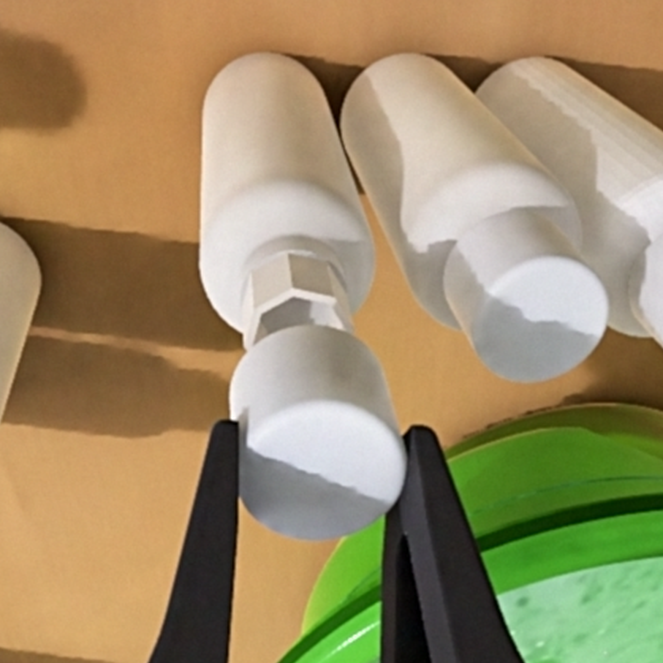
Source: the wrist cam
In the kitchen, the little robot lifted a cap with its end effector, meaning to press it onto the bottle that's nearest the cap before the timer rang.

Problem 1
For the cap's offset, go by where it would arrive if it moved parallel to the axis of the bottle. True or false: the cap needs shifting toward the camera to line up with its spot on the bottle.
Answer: False

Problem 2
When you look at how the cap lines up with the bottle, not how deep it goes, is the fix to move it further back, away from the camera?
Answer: Yes

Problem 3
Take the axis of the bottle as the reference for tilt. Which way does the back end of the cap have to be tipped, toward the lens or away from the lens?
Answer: Away from the lens

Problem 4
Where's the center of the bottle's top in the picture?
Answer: [300, 338]

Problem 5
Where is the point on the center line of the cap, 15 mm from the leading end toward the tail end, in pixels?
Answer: [317, 446]

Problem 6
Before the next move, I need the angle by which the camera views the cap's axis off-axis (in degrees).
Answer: 32

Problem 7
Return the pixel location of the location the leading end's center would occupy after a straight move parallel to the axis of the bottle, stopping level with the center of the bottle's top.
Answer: [299, 330]
